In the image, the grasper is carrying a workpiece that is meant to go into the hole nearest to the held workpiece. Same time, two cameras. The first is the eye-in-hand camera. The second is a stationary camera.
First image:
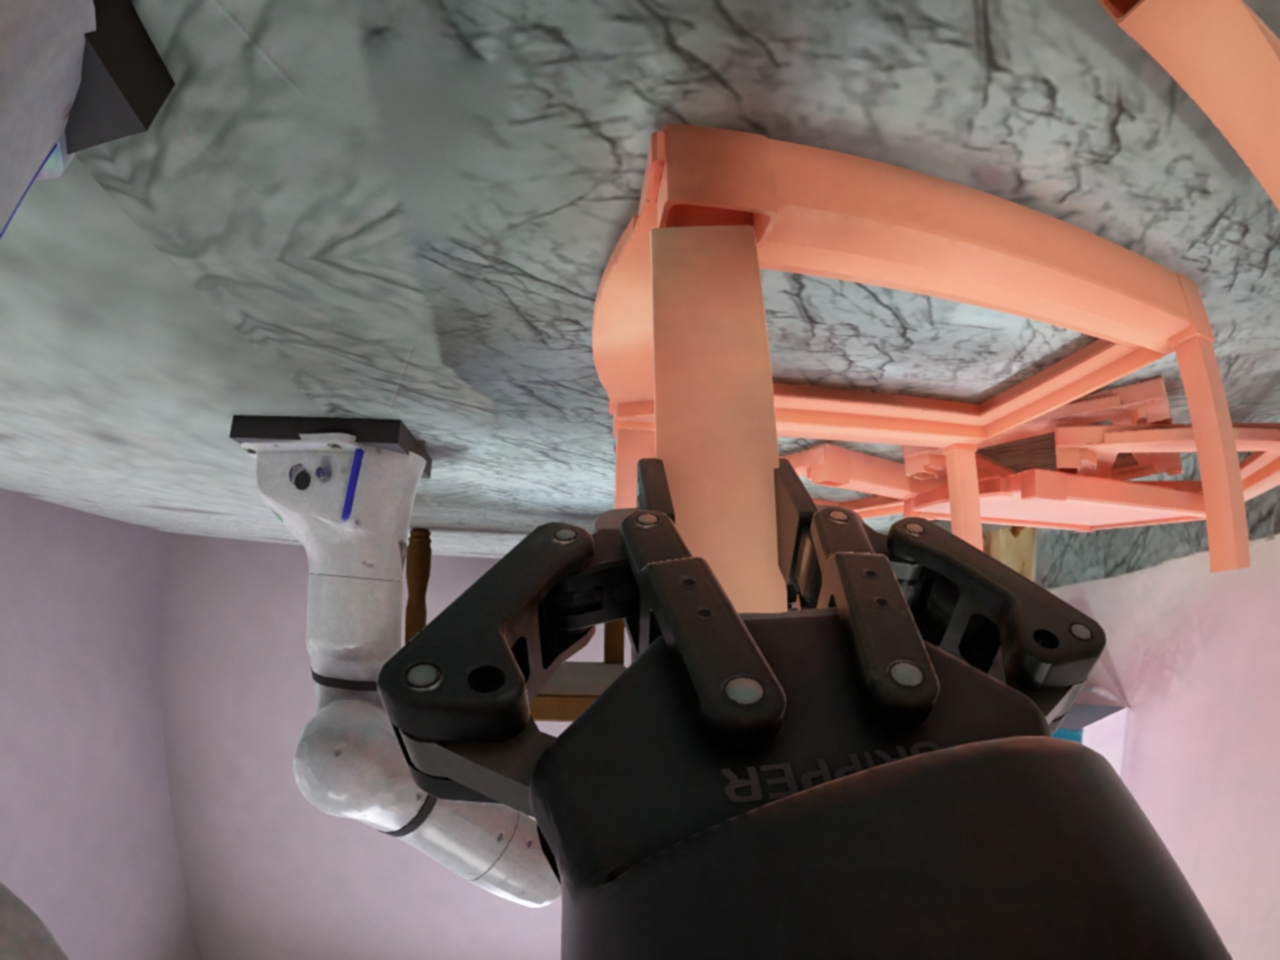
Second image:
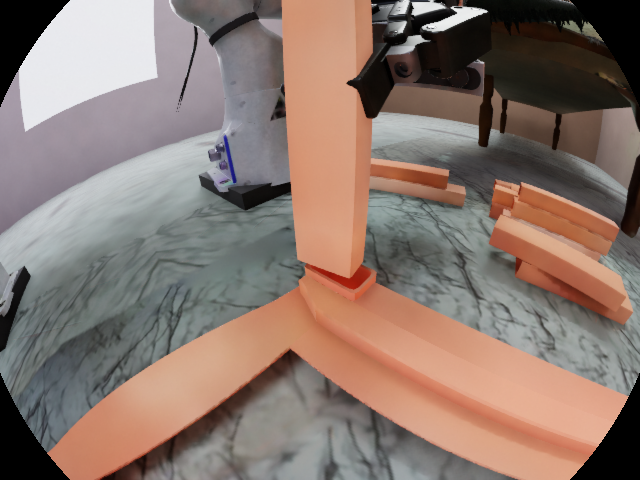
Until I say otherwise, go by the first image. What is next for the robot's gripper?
Roll the workpiece 11° clockwise, as seen from its rear end. Move the workpiece 5.6 mm right and 1.5 mm towards the camera. Then slide it straight in.
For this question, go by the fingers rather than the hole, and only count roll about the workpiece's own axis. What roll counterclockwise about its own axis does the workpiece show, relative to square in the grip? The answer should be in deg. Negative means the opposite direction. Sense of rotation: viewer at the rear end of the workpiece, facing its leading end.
8
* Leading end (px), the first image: (702, 243)
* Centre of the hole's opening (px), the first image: (716, 225)
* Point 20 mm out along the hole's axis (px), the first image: (719, 270)
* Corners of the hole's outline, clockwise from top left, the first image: (670, 202), (774, 214), (758, 246), (662, 236)
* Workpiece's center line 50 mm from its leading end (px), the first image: (711, 368)
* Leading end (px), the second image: (330, 259)
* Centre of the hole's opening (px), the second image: (339, 269)
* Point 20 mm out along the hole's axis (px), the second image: (339, 242)
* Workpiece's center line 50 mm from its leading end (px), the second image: (330, 179)
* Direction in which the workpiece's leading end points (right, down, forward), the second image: [0.02, 0.84, 0.54]
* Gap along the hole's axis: 6.9 mm
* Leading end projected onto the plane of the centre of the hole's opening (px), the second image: (330, 268)
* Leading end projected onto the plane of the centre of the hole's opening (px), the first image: (701, 227)
